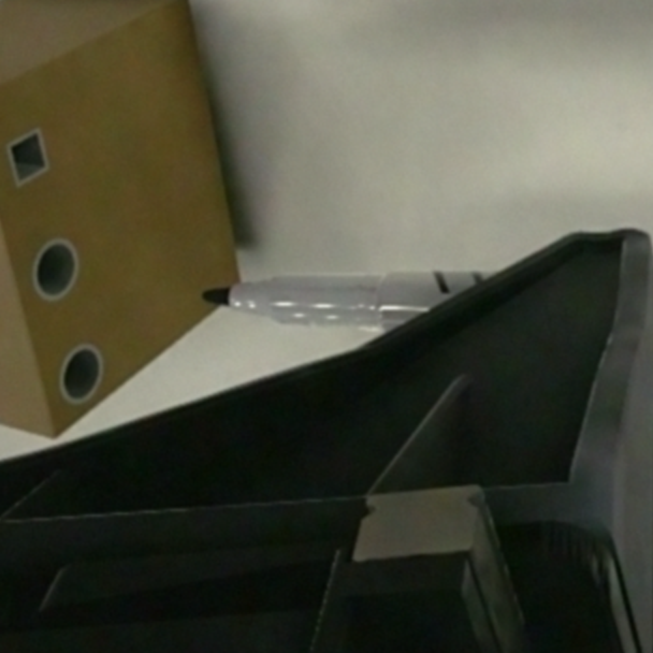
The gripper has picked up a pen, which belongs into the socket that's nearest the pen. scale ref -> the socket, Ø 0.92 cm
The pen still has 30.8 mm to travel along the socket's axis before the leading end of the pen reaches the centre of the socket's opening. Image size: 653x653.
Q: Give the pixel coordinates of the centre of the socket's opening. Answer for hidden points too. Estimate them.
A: (55, 269)
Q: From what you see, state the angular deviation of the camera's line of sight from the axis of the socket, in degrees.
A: 47 deg
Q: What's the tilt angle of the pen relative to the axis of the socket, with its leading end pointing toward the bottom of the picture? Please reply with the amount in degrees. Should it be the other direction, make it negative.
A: 7
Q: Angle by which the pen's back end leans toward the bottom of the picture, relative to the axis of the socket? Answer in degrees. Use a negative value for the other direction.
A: -7
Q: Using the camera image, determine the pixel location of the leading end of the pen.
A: (202, 296)
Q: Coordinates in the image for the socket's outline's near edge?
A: (37, 266)
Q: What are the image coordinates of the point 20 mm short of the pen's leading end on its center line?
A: (303, 299)
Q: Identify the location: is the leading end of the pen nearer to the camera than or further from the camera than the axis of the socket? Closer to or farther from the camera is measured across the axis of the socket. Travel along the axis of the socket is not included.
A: Further
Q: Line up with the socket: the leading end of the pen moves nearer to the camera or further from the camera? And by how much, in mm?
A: Nearer, 2.1 mm
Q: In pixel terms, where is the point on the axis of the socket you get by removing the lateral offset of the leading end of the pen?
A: (194, 295)
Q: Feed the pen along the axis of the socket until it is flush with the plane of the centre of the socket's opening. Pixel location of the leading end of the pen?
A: (64, 269)
